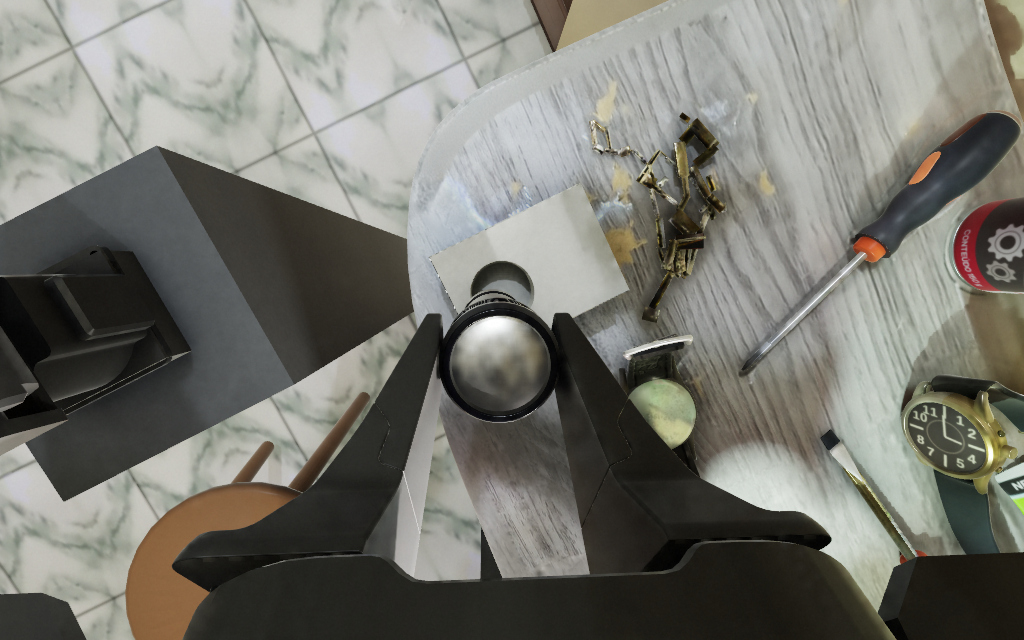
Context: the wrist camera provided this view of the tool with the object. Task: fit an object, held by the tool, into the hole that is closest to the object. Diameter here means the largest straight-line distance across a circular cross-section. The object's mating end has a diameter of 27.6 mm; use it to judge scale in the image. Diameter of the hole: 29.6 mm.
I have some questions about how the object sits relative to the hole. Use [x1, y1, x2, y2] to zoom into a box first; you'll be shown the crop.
[370, 180, 590, 400]
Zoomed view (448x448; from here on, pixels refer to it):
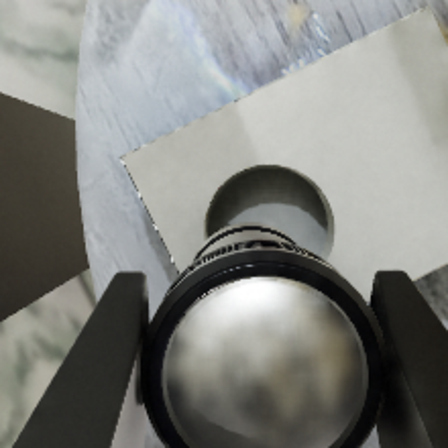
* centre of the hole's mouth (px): (269, 230)
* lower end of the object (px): (250, 283)
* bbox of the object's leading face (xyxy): [188, 222, 311, 344]
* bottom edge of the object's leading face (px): (250, 344)
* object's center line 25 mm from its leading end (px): (252, 297)
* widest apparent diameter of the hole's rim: 131 px
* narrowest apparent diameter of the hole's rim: 130 px
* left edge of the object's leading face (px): (188, 284)
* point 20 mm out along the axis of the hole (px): (272, 234)
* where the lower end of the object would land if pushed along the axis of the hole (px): (250, 282)

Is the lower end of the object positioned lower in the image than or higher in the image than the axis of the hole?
lower

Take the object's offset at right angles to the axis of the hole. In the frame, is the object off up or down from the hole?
down

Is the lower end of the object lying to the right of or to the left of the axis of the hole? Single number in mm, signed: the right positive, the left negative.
-4.5

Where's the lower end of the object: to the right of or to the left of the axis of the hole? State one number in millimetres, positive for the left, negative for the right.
4.5

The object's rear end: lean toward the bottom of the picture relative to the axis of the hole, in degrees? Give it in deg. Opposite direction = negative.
0.6
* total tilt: 0.7°
